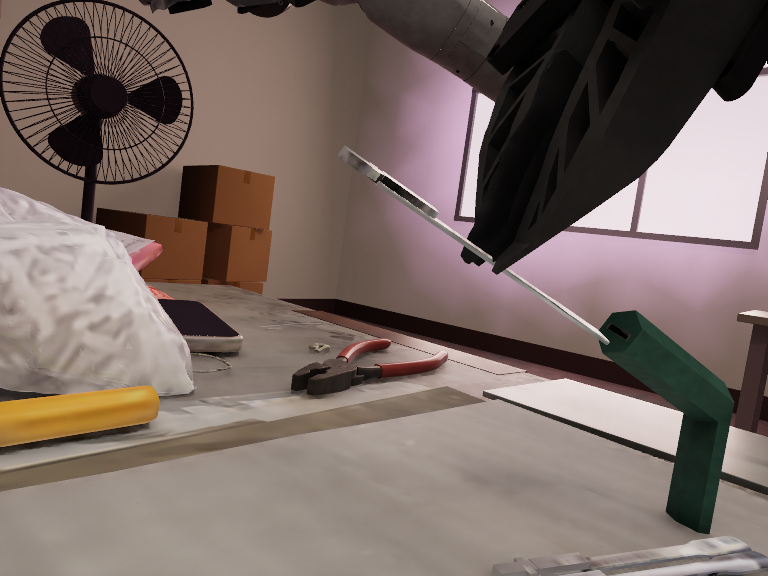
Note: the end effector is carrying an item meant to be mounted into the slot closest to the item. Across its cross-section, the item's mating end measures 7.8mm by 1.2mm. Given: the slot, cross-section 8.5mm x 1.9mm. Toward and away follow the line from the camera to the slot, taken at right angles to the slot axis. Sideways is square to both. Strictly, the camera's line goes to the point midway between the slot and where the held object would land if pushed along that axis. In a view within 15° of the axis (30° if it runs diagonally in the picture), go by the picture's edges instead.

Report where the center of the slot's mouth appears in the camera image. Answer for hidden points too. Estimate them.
[618, 331]
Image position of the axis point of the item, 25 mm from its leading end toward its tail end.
[545, 297]
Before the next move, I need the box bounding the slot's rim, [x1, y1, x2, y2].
[607, 324, 628, 339]
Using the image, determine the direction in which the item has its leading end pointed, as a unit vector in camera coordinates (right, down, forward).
[0.80, 0.49, 0.34]
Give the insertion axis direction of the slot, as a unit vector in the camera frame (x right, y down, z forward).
[0.77, 0.50, 0.39]
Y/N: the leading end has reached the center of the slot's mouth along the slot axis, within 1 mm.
No
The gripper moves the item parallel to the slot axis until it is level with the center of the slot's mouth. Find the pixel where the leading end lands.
[611, 343]
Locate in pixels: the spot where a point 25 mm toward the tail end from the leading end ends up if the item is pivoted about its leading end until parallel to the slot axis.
[549, 297]
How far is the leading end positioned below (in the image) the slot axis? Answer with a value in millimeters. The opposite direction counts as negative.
4.2
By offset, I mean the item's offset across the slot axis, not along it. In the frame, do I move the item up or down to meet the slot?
up
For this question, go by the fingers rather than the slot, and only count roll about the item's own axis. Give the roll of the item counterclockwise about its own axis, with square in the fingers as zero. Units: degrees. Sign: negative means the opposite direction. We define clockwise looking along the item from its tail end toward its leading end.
-21
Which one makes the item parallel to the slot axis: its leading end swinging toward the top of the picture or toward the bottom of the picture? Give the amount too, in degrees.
Down, 2°
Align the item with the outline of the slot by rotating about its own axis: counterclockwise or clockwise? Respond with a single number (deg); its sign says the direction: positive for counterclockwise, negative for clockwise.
10
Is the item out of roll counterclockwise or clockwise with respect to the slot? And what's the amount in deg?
Clockwise, 10°
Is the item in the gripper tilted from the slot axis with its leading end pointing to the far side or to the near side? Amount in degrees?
Near side, 3°
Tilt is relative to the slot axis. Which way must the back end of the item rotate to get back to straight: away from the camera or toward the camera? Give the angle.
Toward the camera, 3°
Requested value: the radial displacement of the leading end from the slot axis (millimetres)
4.4 mm
